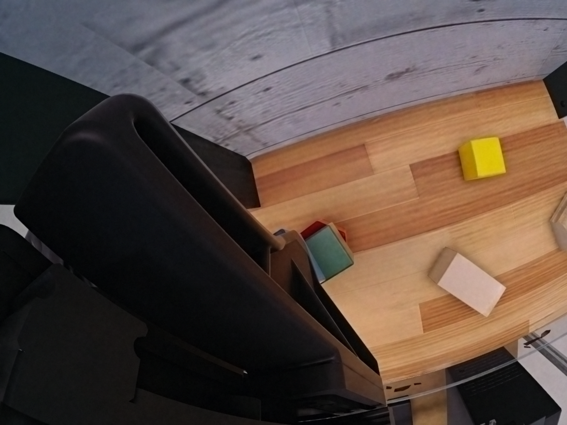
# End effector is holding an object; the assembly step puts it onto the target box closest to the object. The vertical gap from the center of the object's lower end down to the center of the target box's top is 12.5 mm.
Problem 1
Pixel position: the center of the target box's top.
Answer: (321, 257)

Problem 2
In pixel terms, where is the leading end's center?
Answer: (292, 268)

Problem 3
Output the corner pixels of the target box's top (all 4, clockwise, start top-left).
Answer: (288, 250), (328, 223), (355, 264), (314, 289)

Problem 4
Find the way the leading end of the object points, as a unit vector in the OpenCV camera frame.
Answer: [0.37, 0.15, 0.92]

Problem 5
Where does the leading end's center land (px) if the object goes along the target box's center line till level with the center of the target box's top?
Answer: (296, 263)

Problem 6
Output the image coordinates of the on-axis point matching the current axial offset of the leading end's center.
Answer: (318, 261)

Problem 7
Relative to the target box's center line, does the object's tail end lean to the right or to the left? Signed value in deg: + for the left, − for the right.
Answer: 7

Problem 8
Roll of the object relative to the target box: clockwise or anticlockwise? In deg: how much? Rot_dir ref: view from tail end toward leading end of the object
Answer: 1° clockwise

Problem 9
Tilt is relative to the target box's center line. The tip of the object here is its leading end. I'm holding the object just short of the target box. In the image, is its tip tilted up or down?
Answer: Down

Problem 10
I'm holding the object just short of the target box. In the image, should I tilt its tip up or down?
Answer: Up

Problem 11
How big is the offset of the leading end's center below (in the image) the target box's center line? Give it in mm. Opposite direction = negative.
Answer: 4.7

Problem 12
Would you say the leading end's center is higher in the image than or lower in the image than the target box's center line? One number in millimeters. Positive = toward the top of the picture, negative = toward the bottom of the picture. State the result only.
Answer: -4.7
